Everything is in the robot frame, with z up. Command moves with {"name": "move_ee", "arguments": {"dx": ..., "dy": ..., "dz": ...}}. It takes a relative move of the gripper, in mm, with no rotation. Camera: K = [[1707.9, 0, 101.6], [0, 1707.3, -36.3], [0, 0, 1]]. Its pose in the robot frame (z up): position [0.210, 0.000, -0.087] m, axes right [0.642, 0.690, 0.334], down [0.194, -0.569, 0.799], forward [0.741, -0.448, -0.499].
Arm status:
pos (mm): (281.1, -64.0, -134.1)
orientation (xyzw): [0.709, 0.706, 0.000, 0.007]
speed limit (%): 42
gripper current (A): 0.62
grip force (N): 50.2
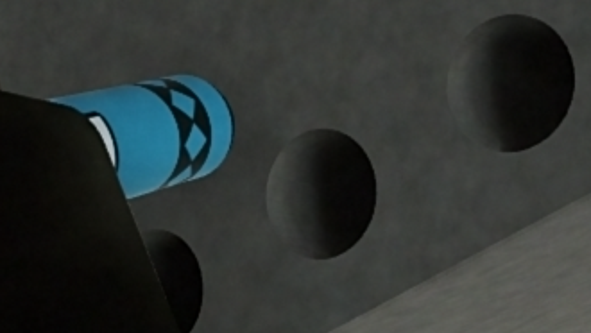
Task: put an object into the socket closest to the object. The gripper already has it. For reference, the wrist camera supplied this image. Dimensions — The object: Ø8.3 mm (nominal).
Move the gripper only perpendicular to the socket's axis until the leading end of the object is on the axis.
{"name": "move_ee", "arguments": {"dx": 0.0, "dy": -2.2, "dz": 3.5}}
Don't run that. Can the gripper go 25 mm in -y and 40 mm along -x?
{"name": "move_ee", "arguments": {"dx": -40.0, "dy": -25.0, "dz": 0.0}}
